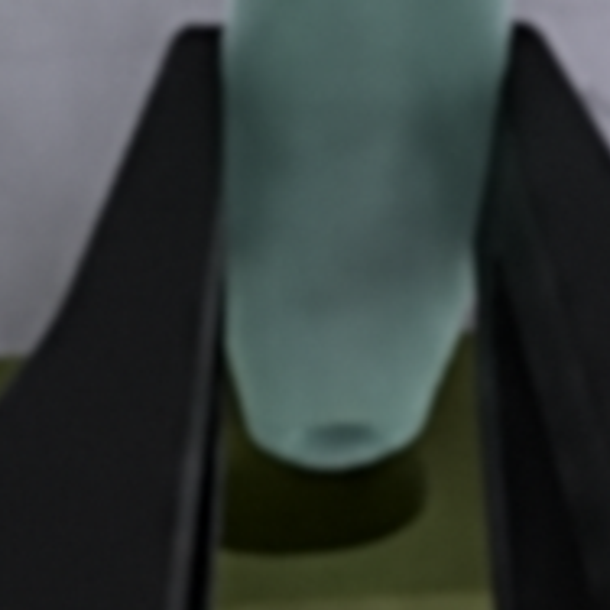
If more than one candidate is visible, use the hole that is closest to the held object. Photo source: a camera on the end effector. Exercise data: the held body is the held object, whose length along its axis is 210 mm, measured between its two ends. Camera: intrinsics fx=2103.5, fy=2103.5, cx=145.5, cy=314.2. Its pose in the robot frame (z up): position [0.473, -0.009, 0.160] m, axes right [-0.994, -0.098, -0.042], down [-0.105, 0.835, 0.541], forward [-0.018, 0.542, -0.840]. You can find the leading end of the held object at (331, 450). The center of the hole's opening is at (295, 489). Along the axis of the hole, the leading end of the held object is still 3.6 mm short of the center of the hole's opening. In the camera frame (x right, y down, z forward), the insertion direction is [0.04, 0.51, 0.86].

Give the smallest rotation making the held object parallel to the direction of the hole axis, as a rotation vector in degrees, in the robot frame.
[2, 0, 0]
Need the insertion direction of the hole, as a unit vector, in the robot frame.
[-0.11, 0.89, -0.44]
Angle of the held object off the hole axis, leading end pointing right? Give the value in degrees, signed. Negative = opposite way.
0
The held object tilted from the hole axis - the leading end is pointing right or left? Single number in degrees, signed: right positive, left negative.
0
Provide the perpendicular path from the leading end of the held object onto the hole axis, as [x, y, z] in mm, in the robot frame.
[2.9, 1.3, 1.8]
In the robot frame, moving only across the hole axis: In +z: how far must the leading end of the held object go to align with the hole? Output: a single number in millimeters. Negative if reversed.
2
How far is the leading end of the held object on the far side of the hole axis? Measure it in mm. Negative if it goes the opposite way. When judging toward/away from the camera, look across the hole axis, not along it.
2
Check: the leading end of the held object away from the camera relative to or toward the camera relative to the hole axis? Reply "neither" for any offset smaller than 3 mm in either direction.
neither
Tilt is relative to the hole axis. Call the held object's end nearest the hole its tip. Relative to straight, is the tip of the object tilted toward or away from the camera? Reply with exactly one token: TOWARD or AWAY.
AWAY
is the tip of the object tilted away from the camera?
yes
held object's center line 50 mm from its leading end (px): (359, 121)
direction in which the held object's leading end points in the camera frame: [0.04, 0.48, 0.88]
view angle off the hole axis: 26 degrees
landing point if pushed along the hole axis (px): (330, 469)
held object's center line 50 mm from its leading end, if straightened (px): (356, 94)
